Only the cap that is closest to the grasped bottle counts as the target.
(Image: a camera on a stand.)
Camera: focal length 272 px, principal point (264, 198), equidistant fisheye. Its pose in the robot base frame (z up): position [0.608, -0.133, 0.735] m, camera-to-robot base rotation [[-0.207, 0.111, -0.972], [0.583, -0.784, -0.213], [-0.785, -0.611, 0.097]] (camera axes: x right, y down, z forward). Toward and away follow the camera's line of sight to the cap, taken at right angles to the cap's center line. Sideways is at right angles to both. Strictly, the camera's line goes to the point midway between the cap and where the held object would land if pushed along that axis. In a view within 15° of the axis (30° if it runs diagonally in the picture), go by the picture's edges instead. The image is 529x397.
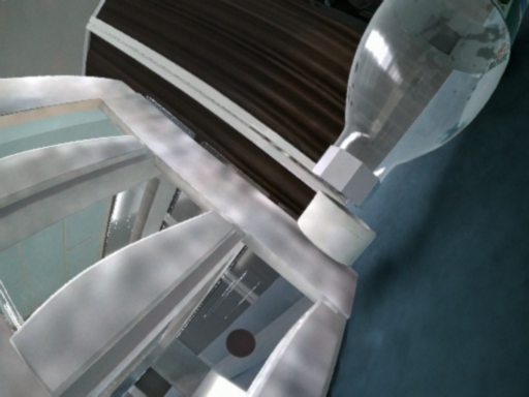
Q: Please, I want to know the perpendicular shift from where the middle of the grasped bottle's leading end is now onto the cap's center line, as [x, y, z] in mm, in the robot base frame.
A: [-4.9, 0.1, -10.4]

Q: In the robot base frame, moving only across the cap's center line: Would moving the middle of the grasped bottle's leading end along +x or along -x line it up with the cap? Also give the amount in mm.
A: Unclear from this view: somewhere between 7 mm -x and 3 mm +x. I'd look again from closer, or from another side.

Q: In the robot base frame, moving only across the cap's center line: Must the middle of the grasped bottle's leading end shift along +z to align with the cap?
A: No

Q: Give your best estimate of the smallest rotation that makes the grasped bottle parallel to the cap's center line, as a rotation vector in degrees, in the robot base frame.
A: [1, 0, -4]

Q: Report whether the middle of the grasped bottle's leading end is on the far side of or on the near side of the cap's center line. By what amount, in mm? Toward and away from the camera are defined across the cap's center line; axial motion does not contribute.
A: Unclear from this view: probably between 19 mm to the near side and 5 mm to the far side. A closer look or another angle would help.

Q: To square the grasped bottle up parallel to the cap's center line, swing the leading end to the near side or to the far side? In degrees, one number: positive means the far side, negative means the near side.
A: 4

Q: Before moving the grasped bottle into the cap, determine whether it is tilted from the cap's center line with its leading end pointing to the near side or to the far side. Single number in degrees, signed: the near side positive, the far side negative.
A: 4

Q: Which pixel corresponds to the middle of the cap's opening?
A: (348, 212)

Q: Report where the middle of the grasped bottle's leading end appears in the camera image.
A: (336, 191)

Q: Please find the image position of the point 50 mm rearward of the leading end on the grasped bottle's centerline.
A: (402, 100)

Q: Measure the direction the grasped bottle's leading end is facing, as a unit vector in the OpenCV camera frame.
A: [-0.60, 0.78, 0.15]

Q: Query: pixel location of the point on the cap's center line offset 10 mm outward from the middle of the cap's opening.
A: (362, 194)

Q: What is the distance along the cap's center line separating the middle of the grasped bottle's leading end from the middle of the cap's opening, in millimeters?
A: 4 mm

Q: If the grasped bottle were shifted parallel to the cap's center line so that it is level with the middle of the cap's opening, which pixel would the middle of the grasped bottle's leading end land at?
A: (330, 199)

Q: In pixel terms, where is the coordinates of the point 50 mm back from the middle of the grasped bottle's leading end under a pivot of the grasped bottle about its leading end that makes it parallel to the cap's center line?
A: (403, 97)

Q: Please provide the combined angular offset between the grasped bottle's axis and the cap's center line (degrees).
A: 4 degrees
